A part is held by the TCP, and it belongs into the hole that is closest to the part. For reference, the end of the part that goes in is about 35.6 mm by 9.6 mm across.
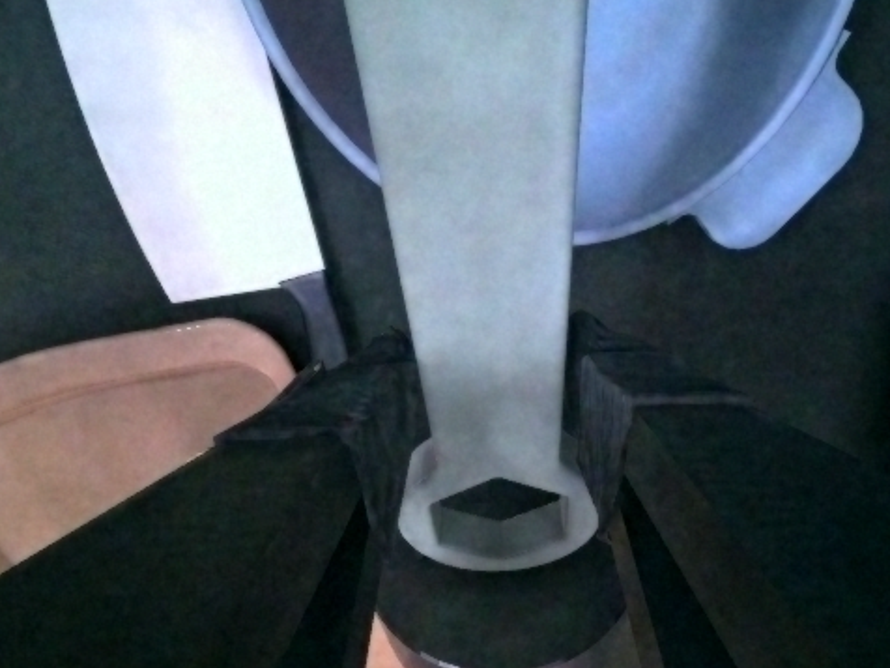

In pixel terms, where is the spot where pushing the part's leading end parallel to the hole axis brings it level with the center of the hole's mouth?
(503, 559)

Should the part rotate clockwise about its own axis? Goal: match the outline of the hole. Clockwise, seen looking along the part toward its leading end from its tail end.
no

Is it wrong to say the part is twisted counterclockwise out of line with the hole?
Yes

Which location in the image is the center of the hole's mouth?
(501, 525)

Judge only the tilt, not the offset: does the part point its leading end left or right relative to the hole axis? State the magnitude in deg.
0°

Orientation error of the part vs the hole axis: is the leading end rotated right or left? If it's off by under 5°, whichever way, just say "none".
none

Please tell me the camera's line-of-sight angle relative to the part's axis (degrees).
29

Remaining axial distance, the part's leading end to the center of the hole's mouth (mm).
3.5 mm

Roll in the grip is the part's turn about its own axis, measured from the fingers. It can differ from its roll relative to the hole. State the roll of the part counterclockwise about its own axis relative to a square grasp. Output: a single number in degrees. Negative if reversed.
0

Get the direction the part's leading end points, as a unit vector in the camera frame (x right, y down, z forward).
[0.03, 0.70, 0.71]

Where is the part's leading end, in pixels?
(503, 551)

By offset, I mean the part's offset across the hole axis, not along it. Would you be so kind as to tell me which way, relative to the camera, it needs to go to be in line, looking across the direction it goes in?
Away from the camera

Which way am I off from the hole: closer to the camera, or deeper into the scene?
Closer to the camera.
